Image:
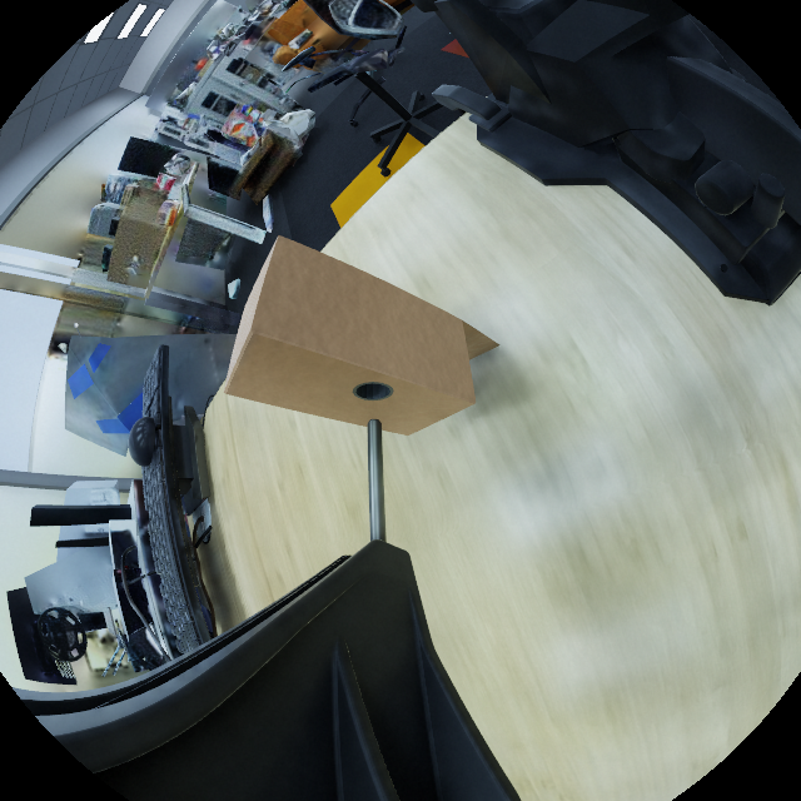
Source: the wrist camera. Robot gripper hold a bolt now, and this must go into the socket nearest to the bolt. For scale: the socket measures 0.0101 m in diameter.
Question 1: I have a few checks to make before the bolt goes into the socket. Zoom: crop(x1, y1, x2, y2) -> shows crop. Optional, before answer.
crop(290, 340, 460, 510)
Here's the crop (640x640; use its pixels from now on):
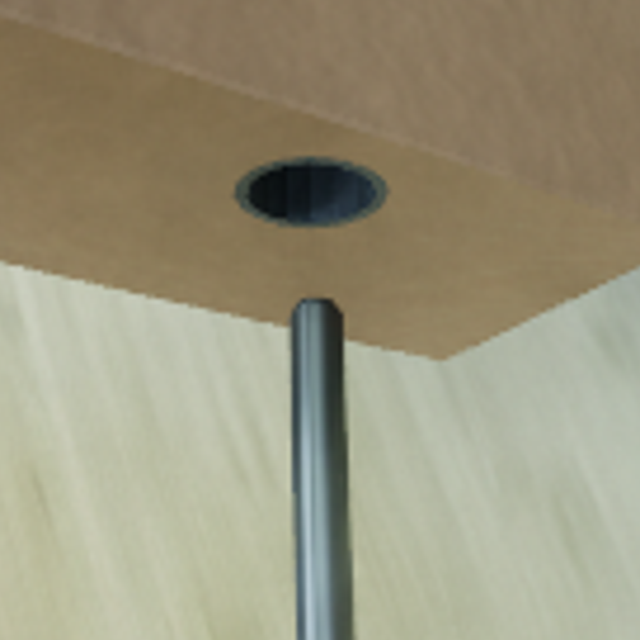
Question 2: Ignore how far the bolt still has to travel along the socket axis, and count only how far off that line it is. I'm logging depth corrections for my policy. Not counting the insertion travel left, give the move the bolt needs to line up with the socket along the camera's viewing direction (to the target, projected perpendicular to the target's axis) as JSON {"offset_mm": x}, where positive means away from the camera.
{"offset_mm": -3.2}
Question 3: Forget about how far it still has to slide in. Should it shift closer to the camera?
Yes
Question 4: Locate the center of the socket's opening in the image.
[311, 194]
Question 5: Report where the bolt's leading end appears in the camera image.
[315, 304]
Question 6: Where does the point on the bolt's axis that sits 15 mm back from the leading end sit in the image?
[321, 491]
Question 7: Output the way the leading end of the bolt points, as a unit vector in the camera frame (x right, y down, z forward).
[-0.05, -0.90, 0.44]
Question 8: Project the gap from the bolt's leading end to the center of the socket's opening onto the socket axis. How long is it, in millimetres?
8.0 mm
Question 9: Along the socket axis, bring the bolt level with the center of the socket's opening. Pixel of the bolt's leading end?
[315, 212]
